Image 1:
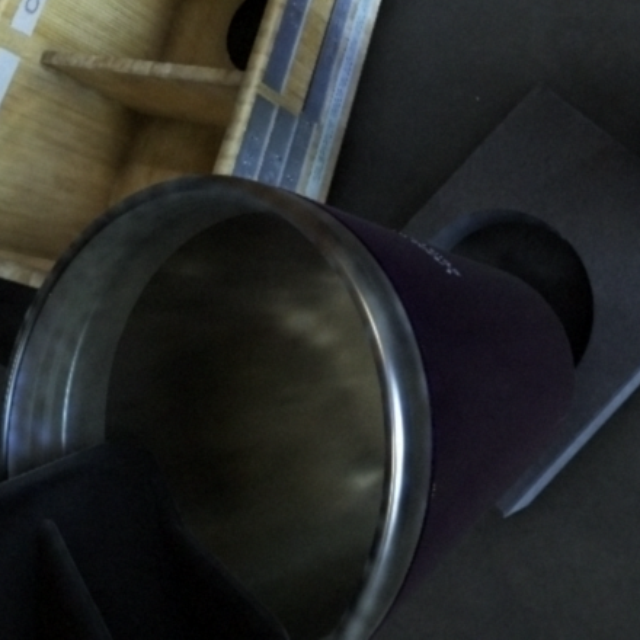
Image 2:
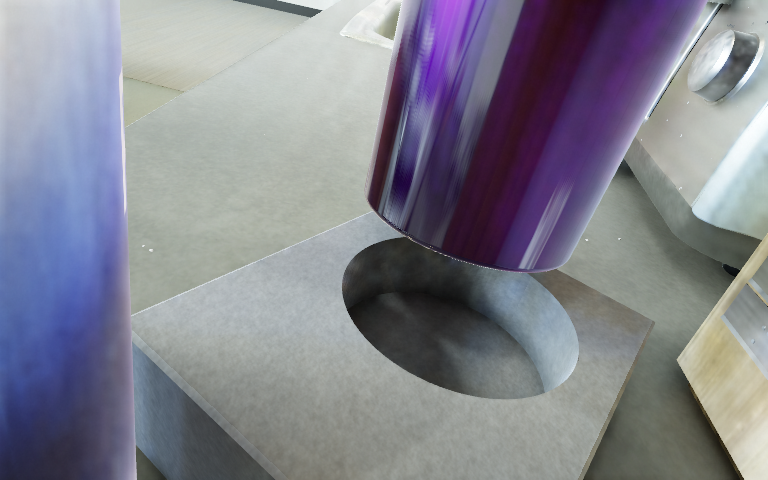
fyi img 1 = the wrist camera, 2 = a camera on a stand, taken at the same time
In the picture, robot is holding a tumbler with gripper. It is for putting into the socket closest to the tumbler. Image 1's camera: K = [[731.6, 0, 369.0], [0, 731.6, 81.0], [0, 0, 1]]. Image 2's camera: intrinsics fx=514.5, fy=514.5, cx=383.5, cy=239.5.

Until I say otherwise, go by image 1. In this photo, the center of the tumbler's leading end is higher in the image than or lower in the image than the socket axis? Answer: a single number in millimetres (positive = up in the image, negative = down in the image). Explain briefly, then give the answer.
Leading end at (477, 365), socket at (495, 302)
Gap along the axis ≈ 15.7 mm
Pushed straight in, it lands at (489, 367)
Its miss has a component of 64.2 px down in the image
Scale that way ≈ 2.81 px/mm
Offset = 64.2 / 2.81 = 22.8 mm
=> -22.8
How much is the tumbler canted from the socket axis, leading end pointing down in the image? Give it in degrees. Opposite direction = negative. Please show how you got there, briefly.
Leading end at (477, 365)
50 mm back along its center line: (422, 376)
If it were straight, that would be at (429, 358)
The difference has a component of 20.1 px down in the image
At about 3.66 px/mm, that's 20.1 / 3.66 = 5.5 mm
Its rear end leans asin(5.5 / 50) = 6° that way, so its leading end points up in the image
=> -6
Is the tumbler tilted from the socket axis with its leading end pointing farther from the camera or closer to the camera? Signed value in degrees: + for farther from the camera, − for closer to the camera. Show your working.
Leading end at (477, 365)
50 mm back along its center line: (422, 376)
If it were straight, that would be at (429, 358)
The difference has a component of 3.2 px farther from the camera
At about 3.32 px/mm, that's 3.2 / 3.32 = 1.0 mm
Its rear end leans asin(1.0 / 50) = 1° that way, so its leading end points closer to the camera
=> -1
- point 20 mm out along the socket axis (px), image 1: (481, 296)
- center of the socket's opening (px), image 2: (460, 302)
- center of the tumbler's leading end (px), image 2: (465, 219)
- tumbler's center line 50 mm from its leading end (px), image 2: (521, 59)
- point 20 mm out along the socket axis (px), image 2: (481, 247)
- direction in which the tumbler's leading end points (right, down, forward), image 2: [-0.25, 0.87, 0.41]
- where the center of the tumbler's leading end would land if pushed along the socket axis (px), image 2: (451, 259)
